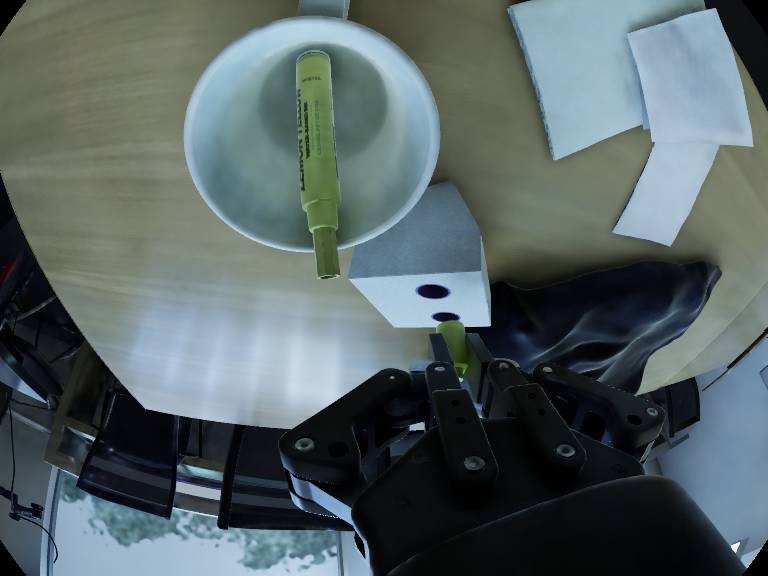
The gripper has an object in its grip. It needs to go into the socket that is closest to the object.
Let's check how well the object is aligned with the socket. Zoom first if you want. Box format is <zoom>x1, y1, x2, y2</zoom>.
<zoom>390, 280, 500, 390</zoom>
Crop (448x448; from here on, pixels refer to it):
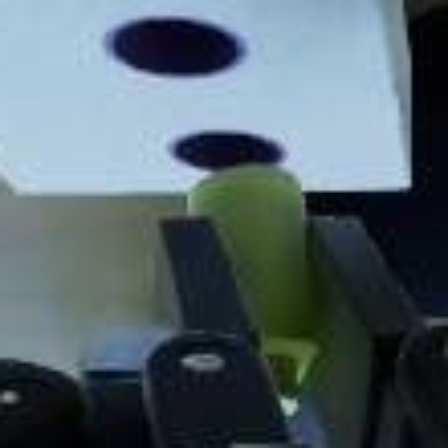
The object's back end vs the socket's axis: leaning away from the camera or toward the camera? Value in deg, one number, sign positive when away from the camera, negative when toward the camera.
-10
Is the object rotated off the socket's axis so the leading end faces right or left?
Left
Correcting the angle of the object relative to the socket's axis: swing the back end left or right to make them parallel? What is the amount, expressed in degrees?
Left, 7°
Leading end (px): (245, 193)
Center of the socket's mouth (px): (175, 48)
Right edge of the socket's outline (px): (238, 52)
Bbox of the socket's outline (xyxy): [111, 19, 238, 75]
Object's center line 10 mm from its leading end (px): (251, 257)
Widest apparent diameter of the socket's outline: 127 px
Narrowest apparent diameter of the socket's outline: 56 px
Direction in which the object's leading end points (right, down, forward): [0.03, -0.80, 0.60]
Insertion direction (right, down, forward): [0.13, -0.89, 0.43]
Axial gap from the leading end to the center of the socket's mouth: 22 mm
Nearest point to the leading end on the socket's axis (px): (163, 190)
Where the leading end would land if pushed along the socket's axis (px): (252, 49)
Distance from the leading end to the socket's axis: 11 mm
